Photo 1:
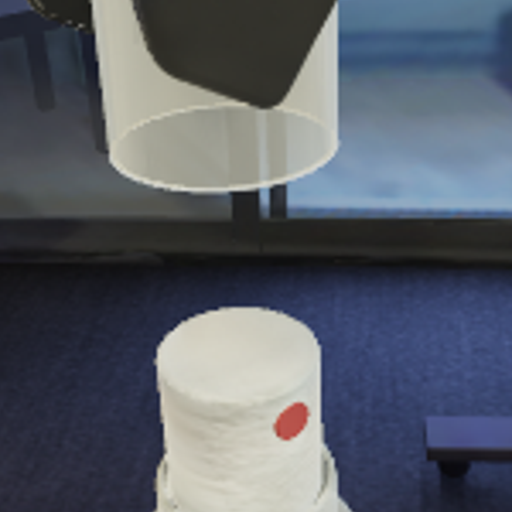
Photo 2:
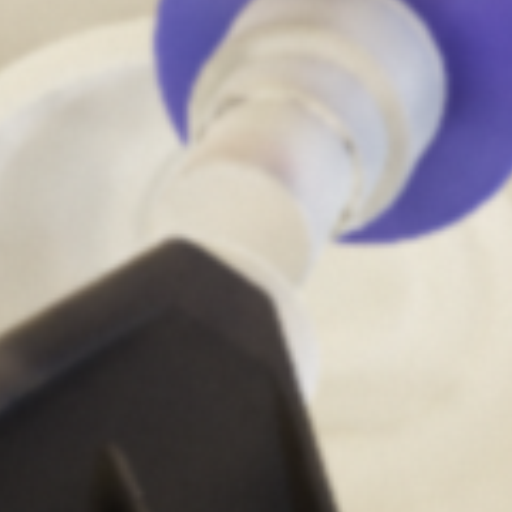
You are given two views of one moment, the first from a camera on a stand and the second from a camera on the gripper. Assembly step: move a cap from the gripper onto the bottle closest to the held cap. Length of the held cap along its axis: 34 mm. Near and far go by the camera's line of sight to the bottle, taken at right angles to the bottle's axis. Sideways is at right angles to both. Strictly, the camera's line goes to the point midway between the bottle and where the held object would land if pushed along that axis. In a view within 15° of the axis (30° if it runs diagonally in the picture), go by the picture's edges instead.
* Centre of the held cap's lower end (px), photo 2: [202, 343]
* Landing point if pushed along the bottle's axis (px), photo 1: [237, 330]
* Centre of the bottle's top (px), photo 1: [237, 348]
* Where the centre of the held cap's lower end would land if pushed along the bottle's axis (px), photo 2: [263, 241]
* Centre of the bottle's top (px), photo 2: [231, 241]
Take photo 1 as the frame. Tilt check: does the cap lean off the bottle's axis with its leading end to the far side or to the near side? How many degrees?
0°
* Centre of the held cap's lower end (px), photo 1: [223, 144]
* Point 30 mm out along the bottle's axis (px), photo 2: [138, 386]
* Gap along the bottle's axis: 21.6 mm
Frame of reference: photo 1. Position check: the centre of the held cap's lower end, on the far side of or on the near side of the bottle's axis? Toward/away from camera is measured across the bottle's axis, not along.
Far side
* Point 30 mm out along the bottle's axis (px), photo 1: [217, 72]
